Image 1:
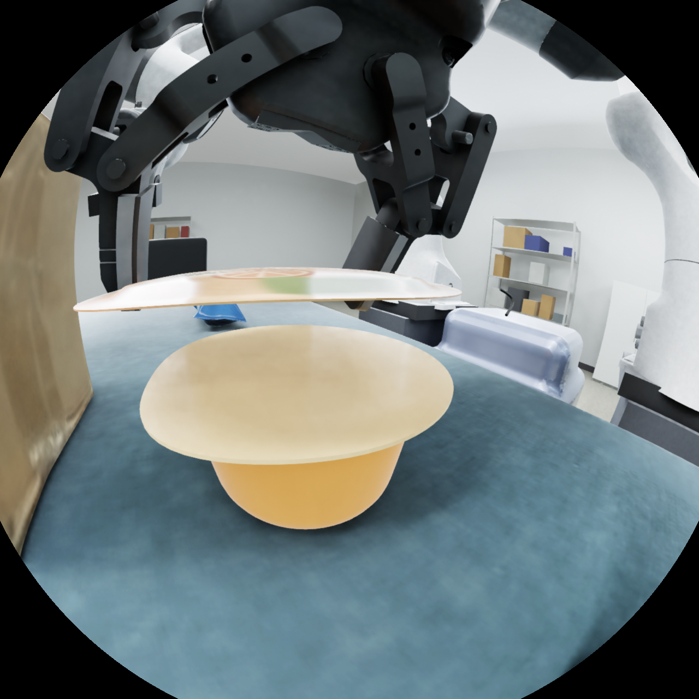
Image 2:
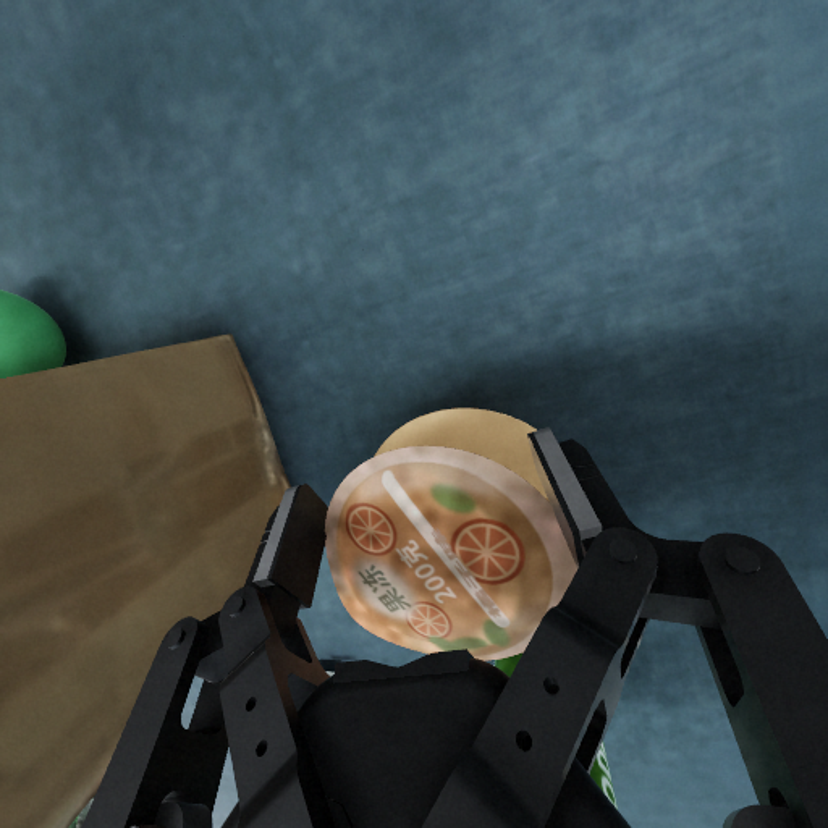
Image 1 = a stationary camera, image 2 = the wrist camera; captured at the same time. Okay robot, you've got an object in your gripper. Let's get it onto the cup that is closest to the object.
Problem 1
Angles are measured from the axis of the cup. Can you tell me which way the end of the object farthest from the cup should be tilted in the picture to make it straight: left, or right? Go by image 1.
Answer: Right

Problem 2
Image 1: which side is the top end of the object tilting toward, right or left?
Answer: left

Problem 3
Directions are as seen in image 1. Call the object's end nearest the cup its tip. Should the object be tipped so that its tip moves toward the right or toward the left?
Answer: Its tip should move toward the left.

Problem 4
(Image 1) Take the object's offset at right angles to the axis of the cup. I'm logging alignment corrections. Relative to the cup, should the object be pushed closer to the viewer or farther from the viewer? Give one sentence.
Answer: It should be pushed farther from the viewer.

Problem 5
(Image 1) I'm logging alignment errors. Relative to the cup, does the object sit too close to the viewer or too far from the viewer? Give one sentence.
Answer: It sits too close to the viewer.

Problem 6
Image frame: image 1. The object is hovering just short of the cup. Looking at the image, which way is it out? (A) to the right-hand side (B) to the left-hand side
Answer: B

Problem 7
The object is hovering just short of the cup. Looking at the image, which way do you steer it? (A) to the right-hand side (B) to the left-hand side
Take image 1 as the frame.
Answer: A

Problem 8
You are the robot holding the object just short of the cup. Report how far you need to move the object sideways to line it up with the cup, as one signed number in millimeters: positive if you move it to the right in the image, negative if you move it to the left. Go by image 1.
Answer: +7 mm
